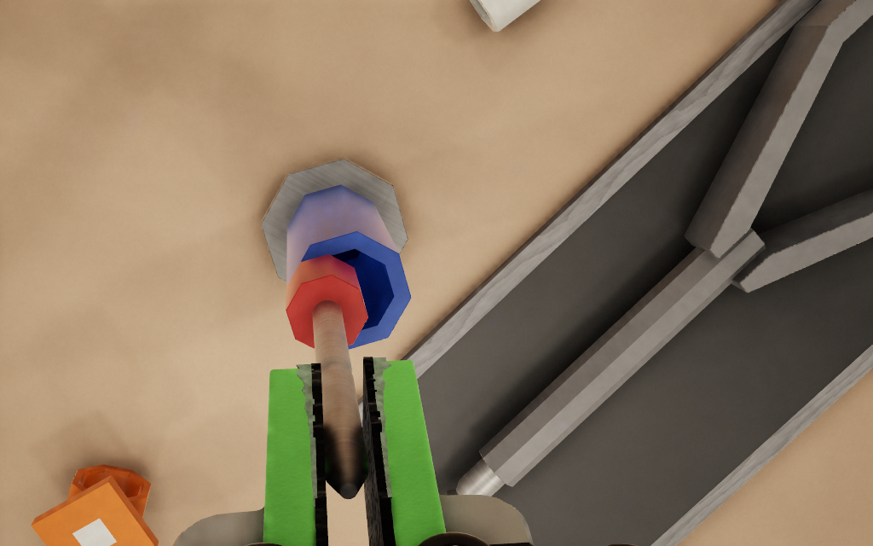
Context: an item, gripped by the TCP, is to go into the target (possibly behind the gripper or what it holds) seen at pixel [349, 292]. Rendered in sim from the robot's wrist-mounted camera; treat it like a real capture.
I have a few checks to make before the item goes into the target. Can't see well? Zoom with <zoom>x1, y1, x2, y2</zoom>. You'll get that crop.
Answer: <zoom>170, 170, 430, 430</zoom>
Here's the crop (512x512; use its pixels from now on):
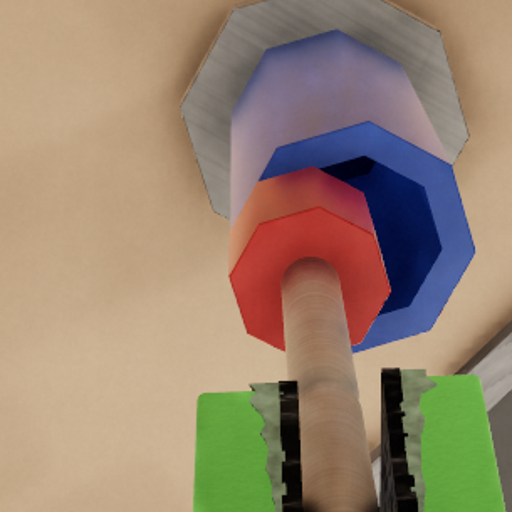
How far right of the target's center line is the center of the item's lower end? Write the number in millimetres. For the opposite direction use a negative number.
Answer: -6.3
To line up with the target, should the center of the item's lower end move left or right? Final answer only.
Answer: right
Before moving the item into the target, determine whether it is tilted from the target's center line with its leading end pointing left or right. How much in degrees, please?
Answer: right, 0.3°
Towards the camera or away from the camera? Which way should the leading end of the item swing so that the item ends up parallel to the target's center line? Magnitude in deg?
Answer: away, 0.4°
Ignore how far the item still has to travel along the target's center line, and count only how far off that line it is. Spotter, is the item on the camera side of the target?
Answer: Yes
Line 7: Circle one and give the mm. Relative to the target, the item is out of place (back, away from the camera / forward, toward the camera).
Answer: Forward, toward the camera, 2.0 mm
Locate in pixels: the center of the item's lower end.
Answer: x=304, y=237
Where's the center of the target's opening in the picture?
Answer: x=354, y=241
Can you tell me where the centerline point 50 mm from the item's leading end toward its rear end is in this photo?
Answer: x=320, y=365
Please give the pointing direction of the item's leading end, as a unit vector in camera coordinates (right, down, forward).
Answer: [-0.14, -0.25, 0.96]
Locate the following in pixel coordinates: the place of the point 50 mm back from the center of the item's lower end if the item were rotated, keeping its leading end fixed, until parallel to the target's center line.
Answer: x=322, y=361
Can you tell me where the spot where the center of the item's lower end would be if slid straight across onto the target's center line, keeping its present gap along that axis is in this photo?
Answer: x=355, y=243
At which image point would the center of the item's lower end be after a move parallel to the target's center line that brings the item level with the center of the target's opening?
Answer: x=304, y=235
